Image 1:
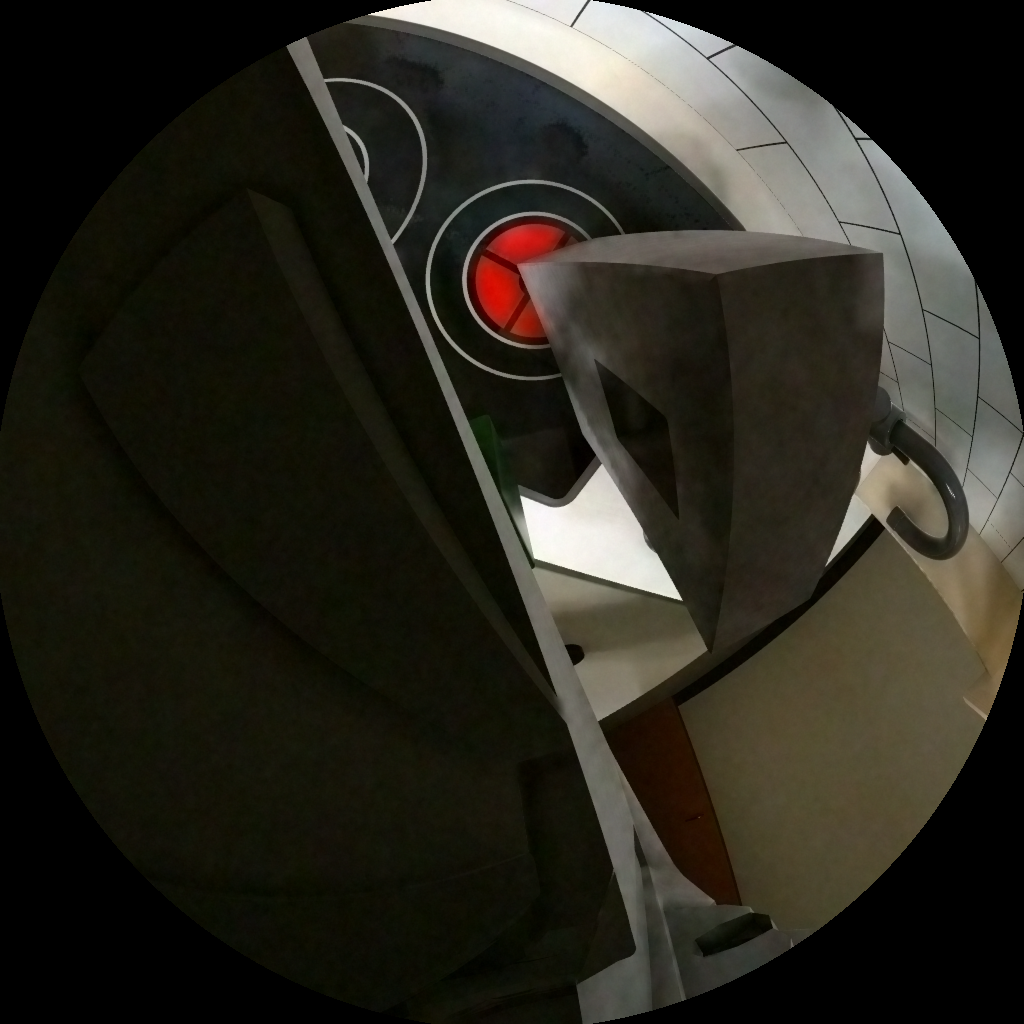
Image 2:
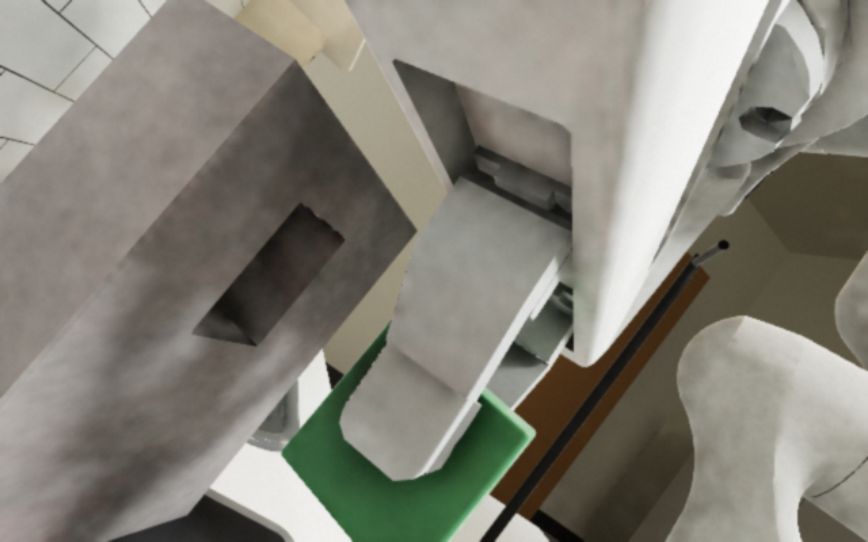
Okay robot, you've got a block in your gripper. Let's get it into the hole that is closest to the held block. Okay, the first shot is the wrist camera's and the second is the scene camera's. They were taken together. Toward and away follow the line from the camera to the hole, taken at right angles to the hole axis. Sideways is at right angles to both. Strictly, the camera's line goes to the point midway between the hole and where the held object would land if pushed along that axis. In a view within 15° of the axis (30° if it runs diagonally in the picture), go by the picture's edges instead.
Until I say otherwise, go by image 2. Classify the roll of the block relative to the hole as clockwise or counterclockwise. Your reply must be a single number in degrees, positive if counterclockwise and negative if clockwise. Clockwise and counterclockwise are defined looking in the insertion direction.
0

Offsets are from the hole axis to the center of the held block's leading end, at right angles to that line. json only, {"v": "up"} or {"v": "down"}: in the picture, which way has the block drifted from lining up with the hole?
{"v": "down"}

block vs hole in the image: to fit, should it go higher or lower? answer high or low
high

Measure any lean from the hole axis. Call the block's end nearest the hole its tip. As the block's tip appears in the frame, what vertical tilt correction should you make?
Tip tilted down

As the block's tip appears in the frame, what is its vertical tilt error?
Tip tilted up

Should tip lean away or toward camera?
toward

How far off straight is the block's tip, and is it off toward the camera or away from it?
3°, away from the camera

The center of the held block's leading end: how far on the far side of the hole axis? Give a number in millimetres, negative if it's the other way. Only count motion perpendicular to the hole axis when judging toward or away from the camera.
+5.9

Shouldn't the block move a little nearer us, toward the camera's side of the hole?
Yes
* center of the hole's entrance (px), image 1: (635, 431)
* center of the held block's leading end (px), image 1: (510, 484)
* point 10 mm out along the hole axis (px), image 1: (597, 446)
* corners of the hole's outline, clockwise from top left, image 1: (593, 357), (667, 418), (679, 521), (617, 438)
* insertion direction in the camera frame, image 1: [0.91, -0.38, -0.14]
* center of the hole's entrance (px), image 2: (277, 280)
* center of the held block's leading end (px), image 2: (360, 386)
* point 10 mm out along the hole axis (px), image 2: (303, 304)
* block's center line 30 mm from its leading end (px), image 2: (453, 480)
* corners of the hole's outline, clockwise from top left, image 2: (301, 200), (346, 238), (257, 346), (189, 334)
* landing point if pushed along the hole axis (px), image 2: (270, 304)
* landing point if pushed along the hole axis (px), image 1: (628, 434)
